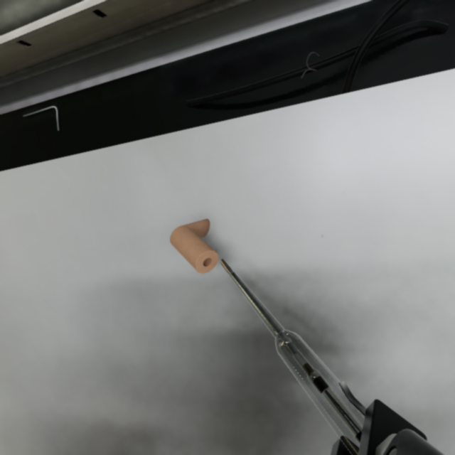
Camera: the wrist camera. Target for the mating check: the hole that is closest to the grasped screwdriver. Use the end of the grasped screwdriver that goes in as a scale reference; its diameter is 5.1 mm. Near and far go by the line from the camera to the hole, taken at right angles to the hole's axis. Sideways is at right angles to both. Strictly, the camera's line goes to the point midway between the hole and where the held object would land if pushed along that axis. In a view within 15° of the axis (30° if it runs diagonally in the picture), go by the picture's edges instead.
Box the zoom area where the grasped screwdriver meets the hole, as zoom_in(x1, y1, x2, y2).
zoom_in(170, 210, 270, 310)
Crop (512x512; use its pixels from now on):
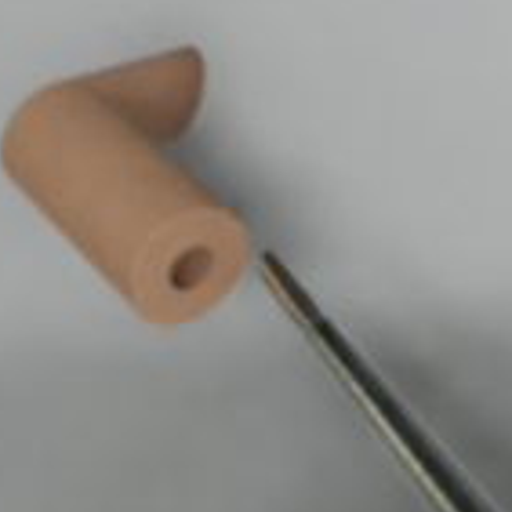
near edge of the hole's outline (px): (178,257)
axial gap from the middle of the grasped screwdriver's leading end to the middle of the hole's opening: 2 mm
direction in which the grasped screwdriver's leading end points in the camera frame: [-0.52, -0.56, 0.65]
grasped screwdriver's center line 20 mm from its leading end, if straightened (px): (359,348)
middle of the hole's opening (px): (191,268)

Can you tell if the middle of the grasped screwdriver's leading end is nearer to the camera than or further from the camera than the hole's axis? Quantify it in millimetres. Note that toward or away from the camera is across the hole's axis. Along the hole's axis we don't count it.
further, 5 mm

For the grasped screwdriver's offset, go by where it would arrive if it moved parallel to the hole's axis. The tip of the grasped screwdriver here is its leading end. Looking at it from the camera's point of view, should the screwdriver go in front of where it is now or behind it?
front

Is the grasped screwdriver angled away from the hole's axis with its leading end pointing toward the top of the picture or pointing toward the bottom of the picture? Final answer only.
up
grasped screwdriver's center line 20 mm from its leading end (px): (349,366)
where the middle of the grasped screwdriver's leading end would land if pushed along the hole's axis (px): (250,248)
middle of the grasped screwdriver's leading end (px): (261,258)
